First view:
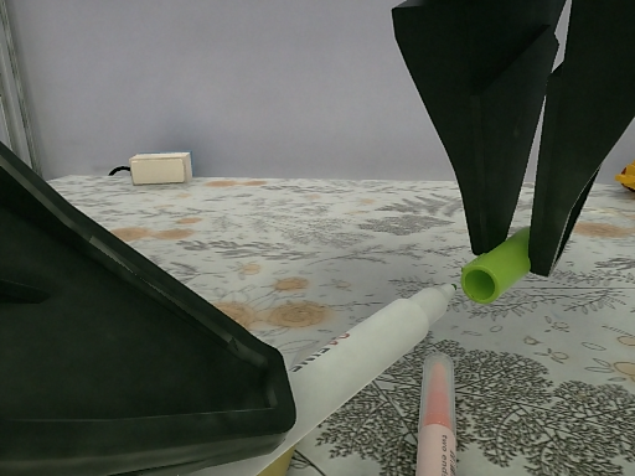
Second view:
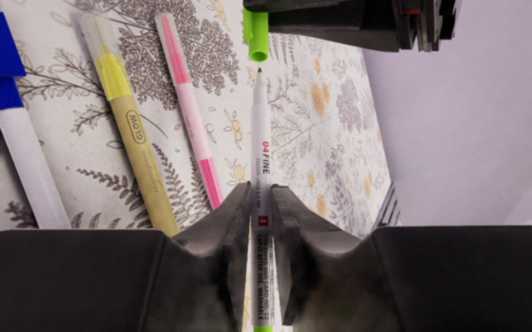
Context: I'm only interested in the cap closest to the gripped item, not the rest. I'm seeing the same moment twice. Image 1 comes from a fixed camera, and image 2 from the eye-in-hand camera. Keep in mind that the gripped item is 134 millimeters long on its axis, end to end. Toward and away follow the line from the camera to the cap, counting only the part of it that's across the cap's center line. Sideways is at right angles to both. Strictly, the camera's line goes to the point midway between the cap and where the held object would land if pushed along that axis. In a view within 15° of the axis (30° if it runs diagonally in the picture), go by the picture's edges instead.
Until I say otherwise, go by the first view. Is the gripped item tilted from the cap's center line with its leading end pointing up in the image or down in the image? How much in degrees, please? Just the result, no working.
0°

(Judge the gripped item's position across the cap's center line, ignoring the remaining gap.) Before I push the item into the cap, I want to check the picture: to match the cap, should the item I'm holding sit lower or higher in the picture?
lower

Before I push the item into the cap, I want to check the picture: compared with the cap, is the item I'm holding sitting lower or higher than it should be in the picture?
higher
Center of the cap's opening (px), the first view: (479, 284)
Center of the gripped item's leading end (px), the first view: (455, 285)
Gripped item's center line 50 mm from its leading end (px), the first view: (333, 374)
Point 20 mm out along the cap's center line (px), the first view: (444, 311)
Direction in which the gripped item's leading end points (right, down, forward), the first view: [0.65, -0.25, 0.72]
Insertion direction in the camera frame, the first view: [0.65, -0.25, 0.72]
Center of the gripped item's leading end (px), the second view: (259, 67)
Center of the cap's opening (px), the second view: (258, 56)
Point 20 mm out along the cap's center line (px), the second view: (258, 88)
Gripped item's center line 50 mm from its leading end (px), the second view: (260, 157)
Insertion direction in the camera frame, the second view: [-0.02, -0.96, 0.26]
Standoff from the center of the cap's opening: 0.0094 m
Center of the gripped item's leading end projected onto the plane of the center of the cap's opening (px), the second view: (259, 52)
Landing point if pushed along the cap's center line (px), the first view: (471, 274)
